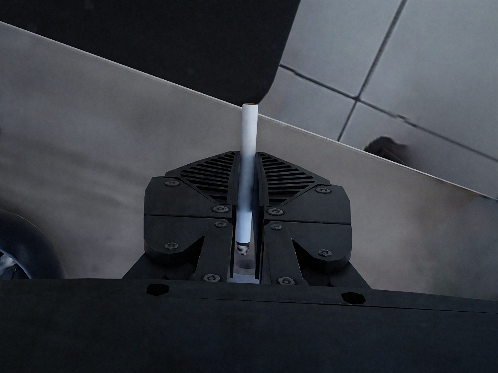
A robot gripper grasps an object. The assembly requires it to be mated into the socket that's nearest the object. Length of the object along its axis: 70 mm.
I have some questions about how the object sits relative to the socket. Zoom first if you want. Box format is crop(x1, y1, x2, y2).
crop(170, 180, 280, 290)
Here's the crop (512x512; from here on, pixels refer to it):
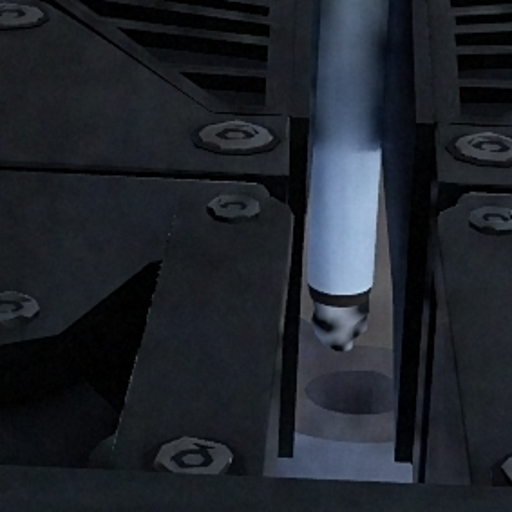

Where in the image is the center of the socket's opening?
(357, 391)

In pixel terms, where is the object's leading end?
(336, 347)

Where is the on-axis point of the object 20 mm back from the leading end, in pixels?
(346, 163)

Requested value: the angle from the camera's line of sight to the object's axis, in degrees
63 deg

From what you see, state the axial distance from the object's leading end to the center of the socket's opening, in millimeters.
2.7 mm

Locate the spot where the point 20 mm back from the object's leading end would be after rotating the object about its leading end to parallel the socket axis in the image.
(346, 157)

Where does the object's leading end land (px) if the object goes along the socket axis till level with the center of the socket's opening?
(335, 371)

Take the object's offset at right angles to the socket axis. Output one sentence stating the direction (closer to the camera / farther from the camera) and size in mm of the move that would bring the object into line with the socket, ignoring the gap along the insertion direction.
Move it 4.4 mm closer to the camera.

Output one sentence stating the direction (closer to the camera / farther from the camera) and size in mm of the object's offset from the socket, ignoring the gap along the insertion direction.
The object is 4.4 mm farther from the camera.

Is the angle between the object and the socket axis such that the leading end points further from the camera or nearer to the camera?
further

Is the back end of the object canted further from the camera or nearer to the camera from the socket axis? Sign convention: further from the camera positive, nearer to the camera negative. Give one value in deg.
-4
